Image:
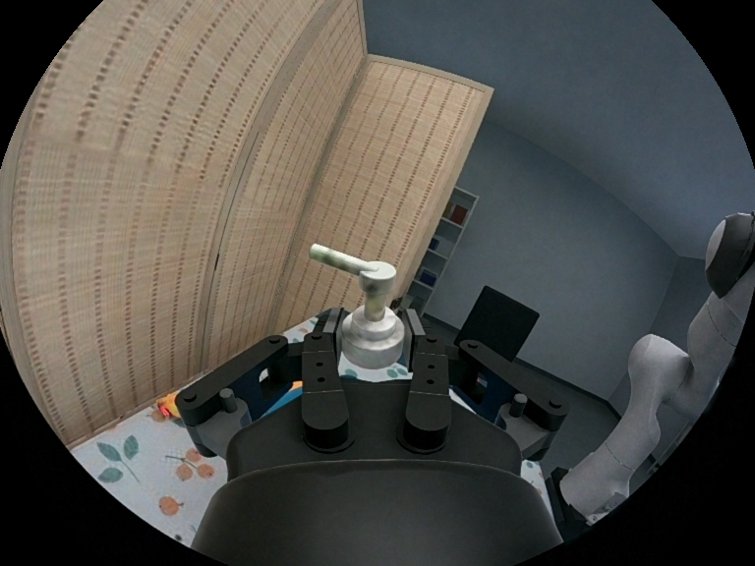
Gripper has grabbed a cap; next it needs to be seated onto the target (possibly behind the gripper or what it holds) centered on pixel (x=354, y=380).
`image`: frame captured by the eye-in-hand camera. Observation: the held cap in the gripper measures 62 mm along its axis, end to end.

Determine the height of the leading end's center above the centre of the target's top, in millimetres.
29
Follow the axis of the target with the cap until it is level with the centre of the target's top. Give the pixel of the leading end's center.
(354, 382)
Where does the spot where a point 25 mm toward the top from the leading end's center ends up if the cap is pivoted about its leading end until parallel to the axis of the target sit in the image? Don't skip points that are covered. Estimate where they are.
(389, 311)
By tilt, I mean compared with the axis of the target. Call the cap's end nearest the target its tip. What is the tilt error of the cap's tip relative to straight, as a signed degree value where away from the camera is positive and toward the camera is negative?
+20.7°
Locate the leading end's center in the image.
(371, 347)
